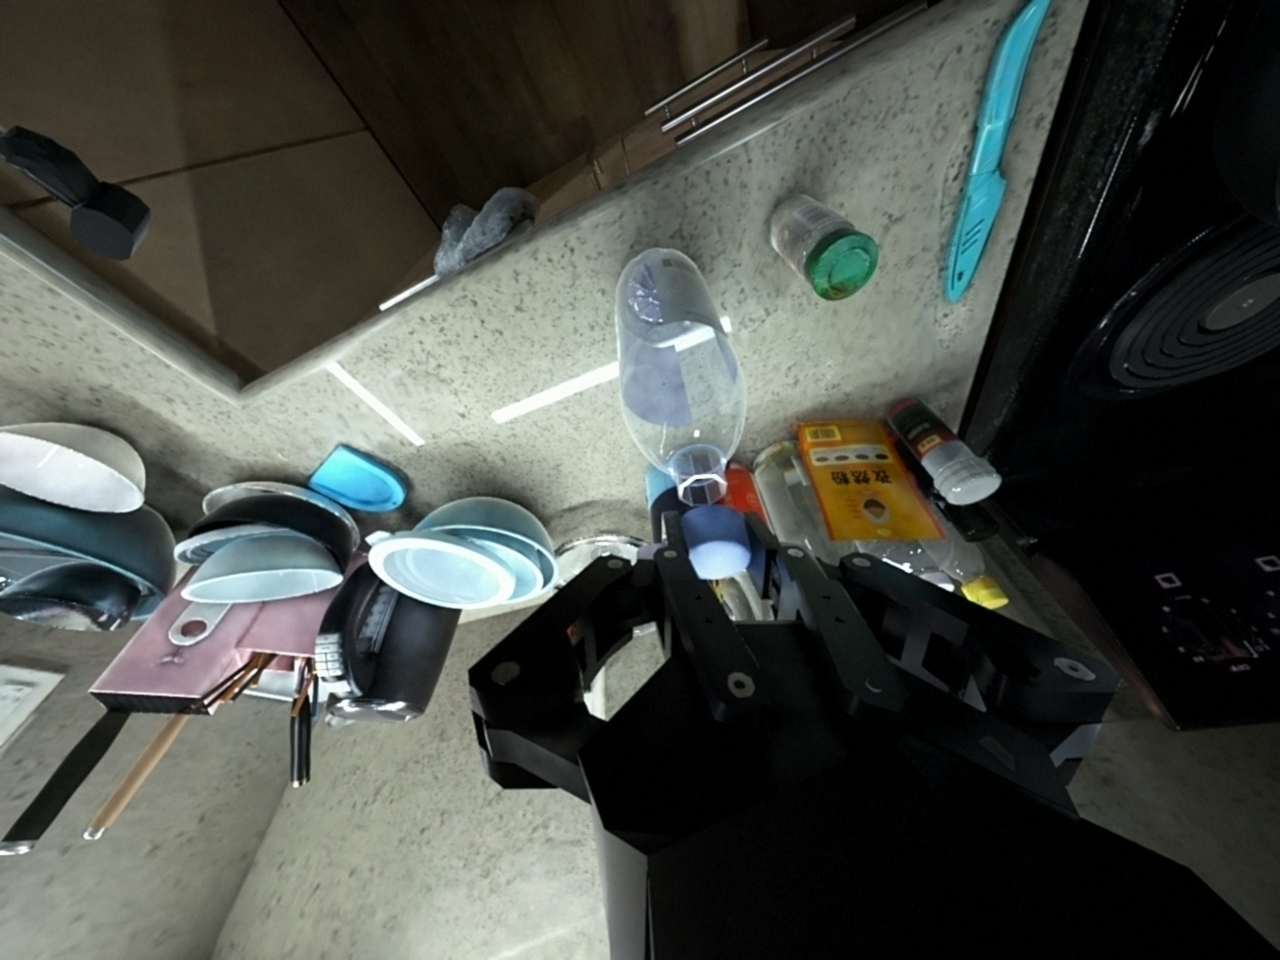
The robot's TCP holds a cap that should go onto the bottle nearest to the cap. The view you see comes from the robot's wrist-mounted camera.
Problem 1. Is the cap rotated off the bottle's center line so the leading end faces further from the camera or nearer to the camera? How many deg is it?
further, 4°
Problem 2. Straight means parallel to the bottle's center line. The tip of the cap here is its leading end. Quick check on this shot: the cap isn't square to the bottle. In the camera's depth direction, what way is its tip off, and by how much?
Away from the camera, 4°
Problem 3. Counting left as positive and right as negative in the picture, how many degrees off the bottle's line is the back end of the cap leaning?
2°
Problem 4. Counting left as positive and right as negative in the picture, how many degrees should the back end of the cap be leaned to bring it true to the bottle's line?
-2°
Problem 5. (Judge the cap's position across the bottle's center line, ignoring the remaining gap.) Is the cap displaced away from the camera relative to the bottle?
No
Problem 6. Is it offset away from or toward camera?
Toward
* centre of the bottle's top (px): [702, 491]
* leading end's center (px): [710, 526]
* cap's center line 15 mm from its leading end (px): [714, 554]
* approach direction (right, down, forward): [-0.05, -0.74, 0.67]
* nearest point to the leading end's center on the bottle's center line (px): [711, 528]
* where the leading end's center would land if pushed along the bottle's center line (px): [701, 489]
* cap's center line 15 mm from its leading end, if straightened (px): [716, 555]
